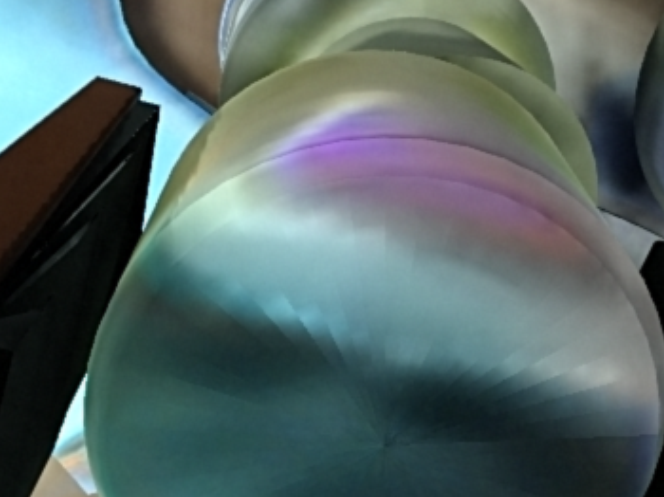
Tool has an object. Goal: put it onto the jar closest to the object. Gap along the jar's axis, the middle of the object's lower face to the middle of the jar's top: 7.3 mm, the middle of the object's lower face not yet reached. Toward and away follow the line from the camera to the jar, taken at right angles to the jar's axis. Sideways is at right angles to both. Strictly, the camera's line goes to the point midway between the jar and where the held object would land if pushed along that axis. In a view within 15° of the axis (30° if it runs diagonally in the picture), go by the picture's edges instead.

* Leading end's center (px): (370, 269)
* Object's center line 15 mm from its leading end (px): (376, 370)
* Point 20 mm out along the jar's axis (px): (514, 311)
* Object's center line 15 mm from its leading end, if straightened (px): (401, 366)
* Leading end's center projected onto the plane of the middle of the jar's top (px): (359, 234)
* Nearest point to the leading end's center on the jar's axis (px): (471, 239)

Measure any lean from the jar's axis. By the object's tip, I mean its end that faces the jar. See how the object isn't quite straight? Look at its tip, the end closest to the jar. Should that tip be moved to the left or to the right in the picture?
Left

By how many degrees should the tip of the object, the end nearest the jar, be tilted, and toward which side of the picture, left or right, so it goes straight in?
7.9° to the left
